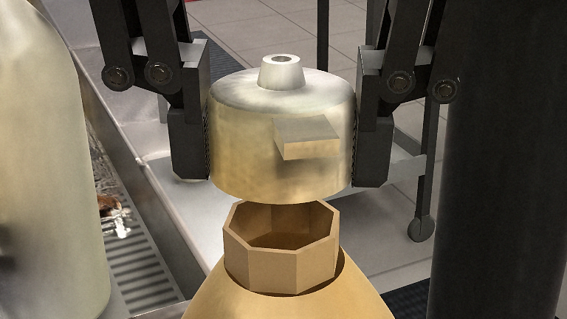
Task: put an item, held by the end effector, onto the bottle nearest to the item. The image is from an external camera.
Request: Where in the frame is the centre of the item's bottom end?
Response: (281, 174)
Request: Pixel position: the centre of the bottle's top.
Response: (282, 219)
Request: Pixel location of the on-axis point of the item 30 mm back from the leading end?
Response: (280, 61)
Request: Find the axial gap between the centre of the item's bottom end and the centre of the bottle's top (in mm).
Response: 12.5 mm
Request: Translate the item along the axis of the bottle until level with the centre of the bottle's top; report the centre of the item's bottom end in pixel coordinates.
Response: (282, 215)
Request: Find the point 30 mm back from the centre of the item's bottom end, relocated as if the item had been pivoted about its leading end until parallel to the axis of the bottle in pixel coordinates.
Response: (279, 65)
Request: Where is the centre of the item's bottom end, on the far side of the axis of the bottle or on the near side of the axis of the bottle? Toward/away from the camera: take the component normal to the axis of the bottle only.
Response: Far side
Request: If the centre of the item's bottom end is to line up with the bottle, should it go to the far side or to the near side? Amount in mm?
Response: Near side, 1.9 mm
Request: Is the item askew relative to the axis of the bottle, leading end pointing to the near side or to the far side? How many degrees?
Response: Near side, 4.9 deg
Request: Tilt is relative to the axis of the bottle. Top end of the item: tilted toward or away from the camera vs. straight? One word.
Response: away
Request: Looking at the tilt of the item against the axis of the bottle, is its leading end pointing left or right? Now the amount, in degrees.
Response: Left, 0.8 deg
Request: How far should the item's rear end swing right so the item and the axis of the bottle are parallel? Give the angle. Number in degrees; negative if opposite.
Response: -0.8
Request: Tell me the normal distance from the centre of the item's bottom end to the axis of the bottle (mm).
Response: 1.9 mm
